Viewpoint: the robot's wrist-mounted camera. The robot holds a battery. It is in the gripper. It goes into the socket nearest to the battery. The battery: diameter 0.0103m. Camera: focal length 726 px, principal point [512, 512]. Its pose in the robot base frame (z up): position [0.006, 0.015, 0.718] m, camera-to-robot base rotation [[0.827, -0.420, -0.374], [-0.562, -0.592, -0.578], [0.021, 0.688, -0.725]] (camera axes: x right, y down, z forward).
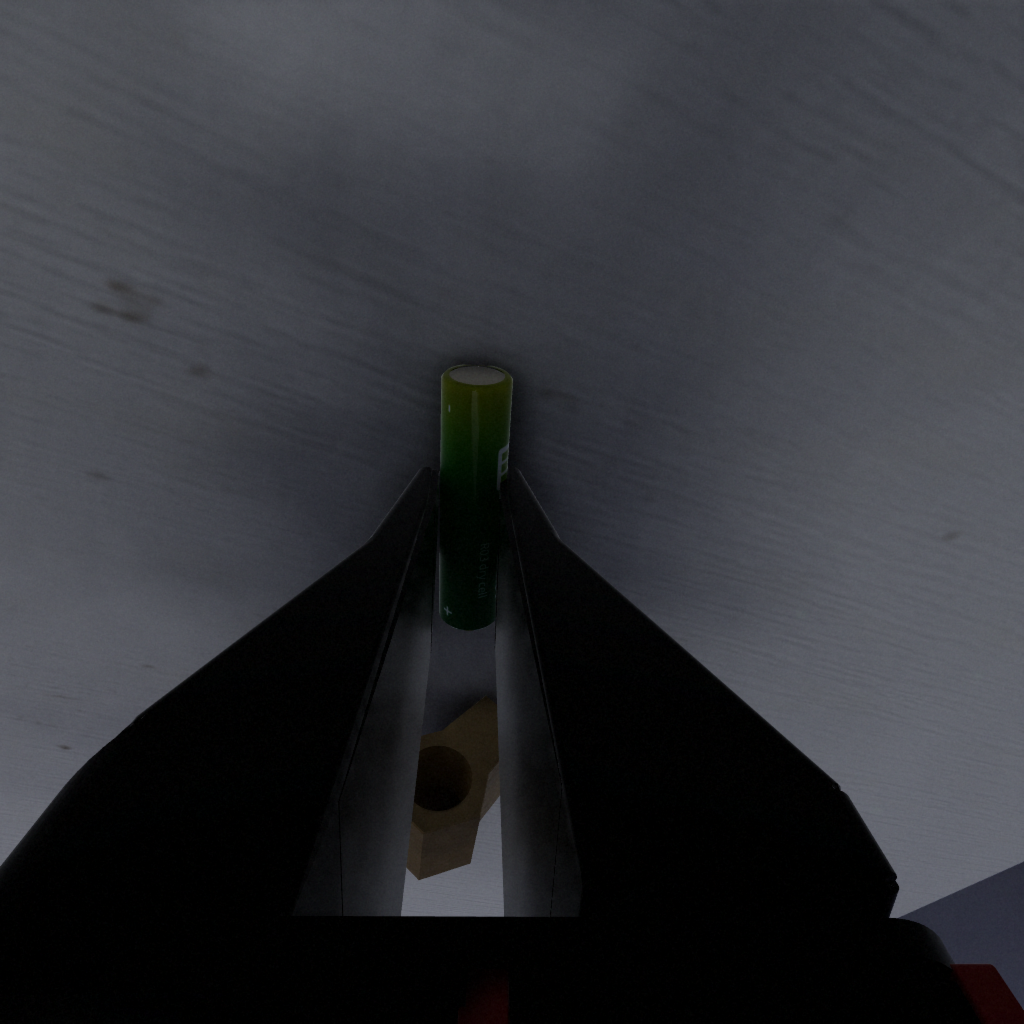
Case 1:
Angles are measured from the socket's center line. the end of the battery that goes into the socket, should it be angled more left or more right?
left
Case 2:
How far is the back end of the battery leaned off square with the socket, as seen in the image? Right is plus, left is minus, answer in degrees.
-4°
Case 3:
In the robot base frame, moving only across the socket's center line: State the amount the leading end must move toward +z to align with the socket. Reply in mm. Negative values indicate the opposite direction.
6.5
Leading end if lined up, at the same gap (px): [452, 648]
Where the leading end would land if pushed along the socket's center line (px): [451, 748]
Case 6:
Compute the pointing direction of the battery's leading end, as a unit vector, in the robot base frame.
[-0.60, -0.77, 0.22]
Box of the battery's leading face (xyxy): [440, 601, 496, 637]
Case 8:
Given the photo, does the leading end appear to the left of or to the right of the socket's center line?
Right
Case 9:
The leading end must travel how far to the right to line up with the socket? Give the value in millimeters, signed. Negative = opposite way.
-2.0
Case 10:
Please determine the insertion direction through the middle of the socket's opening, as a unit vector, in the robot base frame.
[-0.66, -0.75, 0.00]
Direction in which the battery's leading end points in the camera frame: [-0.06, 0.86, 0.51]
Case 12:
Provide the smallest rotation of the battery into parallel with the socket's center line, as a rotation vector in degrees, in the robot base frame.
[10, -9, -3]
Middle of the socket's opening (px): [438, 777]
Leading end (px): [468, 618]
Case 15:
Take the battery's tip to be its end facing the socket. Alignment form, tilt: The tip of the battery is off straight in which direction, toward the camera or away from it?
The tip is off straight by 13° toward the camera.
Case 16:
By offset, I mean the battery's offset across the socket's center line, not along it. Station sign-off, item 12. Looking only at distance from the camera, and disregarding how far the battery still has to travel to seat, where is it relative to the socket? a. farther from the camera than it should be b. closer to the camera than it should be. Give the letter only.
a
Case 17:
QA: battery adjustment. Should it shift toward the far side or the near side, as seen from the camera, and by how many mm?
Near side, 6.7 mm
